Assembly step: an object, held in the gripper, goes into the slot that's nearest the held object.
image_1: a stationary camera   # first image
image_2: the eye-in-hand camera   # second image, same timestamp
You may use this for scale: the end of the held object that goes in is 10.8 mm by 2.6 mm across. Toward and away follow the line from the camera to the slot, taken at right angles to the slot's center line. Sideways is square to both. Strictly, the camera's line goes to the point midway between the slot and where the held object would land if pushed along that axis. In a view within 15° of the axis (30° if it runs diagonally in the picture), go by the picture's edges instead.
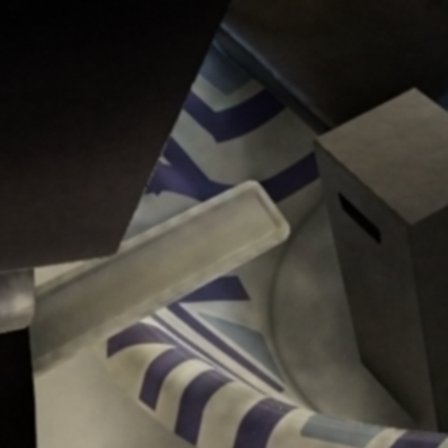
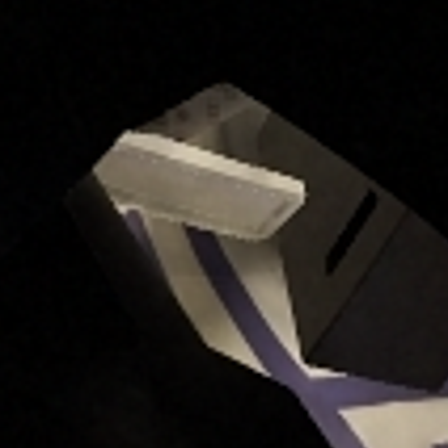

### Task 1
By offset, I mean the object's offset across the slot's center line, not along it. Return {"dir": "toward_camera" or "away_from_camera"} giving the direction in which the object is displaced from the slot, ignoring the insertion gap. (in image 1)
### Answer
{"dir": "toward_camera"}
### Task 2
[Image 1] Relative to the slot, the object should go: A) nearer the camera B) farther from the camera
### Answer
B
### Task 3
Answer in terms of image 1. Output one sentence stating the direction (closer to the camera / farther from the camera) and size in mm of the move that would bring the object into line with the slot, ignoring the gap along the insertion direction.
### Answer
Move it 1.2 mm farther from the camera.
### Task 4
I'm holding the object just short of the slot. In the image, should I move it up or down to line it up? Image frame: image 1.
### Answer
down
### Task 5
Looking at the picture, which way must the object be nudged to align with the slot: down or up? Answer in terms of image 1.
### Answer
Down
